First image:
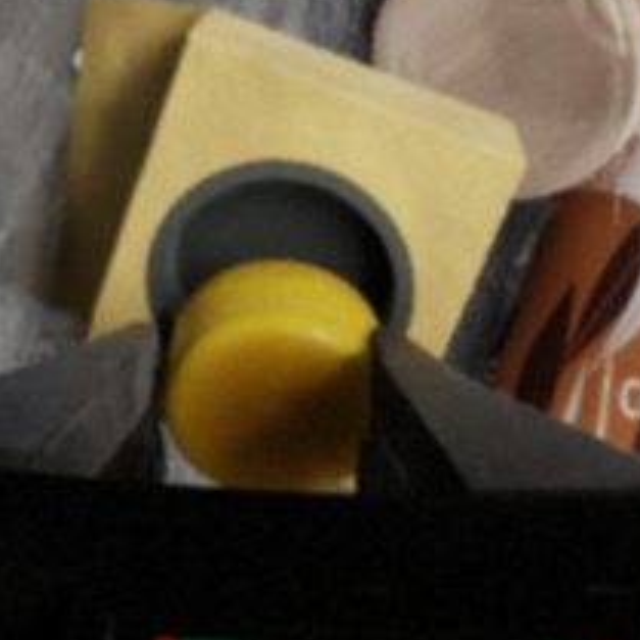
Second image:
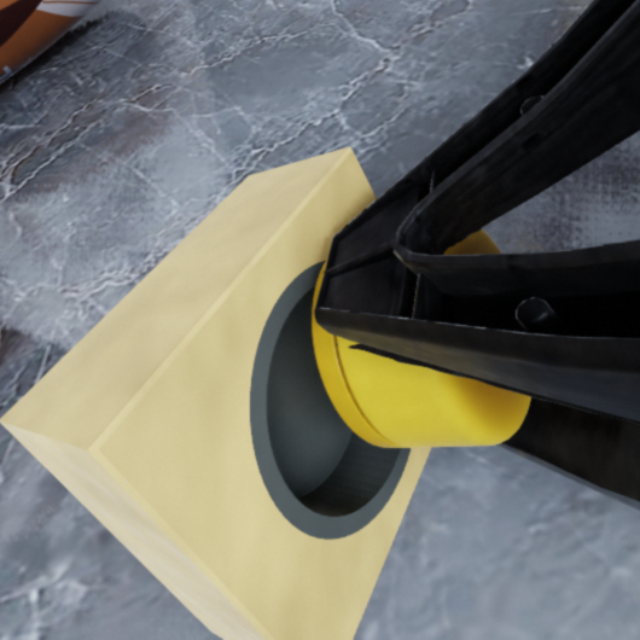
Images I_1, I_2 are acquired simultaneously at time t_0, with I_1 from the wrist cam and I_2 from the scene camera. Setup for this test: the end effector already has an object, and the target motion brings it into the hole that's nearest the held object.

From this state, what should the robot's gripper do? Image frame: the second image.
Swing the object's rear end 8° down in the image, pivoting on its leading end. Shift the object 7.9 mm down in the image and 3.2 mm towards the camera. Then push it straight in.
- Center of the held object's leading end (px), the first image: (277, 352)
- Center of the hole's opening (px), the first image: (278, 290)
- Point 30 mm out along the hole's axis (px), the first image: (255, 382)
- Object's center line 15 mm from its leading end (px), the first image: (275, 411)
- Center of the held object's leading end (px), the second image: (379, 339)
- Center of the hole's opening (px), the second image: (348, 392)
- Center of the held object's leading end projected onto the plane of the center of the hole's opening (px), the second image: (362, 338)
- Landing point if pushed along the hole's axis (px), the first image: (279, 344)
